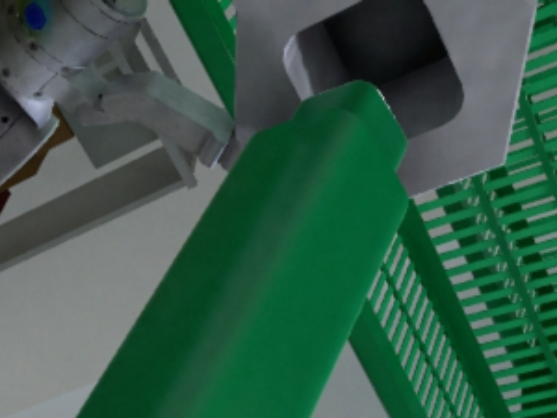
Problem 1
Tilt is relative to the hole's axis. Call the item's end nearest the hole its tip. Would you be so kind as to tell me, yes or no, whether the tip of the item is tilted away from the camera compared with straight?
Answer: No

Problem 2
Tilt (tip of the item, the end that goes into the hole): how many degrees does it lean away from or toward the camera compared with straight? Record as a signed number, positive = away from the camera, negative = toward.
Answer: -14°

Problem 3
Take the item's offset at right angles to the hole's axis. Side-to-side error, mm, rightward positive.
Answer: -0.9 mm

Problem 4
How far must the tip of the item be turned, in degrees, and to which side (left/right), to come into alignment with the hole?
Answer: 8 degrees, left

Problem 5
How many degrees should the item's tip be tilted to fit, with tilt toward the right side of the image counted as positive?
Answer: -8°

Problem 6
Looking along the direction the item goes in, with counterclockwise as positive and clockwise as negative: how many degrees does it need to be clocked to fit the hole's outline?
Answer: -2°

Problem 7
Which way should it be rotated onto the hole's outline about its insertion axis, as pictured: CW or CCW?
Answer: CW

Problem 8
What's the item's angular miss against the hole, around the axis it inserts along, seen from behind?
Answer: 2 degrees counterclockwise

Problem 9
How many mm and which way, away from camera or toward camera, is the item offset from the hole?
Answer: 6.0 mm away from the camera.
